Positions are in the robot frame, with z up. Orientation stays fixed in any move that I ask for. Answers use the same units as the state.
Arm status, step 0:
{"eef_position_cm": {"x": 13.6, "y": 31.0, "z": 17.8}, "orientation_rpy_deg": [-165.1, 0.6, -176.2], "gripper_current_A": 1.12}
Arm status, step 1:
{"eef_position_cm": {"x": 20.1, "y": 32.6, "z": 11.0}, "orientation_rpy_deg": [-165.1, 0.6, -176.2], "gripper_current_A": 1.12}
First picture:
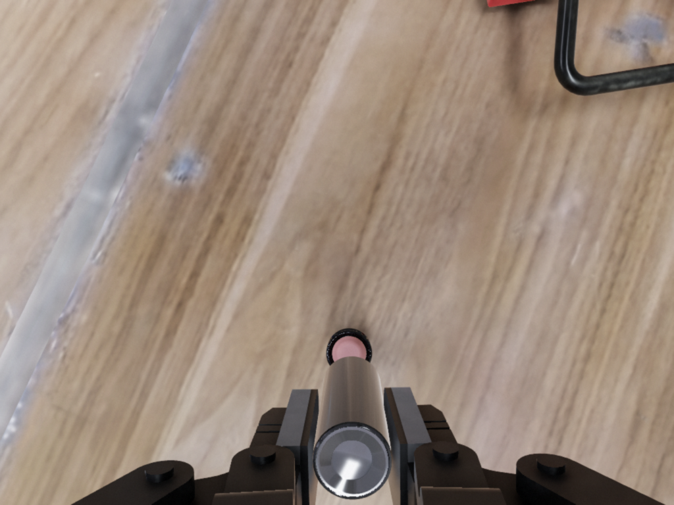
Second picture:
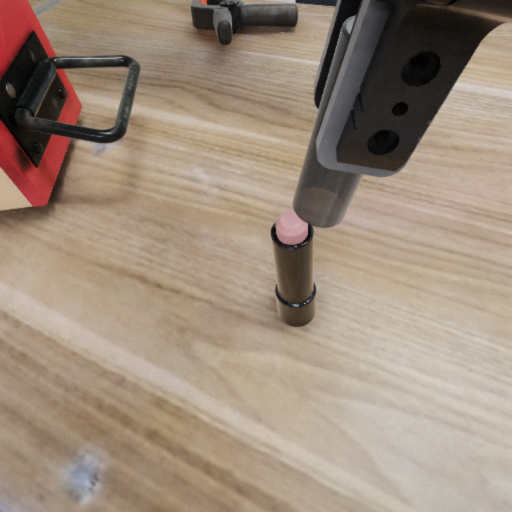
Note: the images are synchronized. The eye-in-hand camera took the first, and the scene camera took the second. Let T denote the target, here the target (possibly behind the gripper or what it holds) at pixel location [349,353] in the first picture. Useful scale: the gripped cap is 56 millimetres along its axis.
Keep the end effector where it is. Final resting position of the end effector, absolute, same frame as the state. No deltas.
{"x": 20.1, "y": 32.6, "z": 11.0}
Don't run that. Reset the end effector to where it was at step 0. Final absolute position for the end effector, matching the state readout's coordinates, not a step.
{"x": 13.6, "y": 31.0, "z": 17.8}
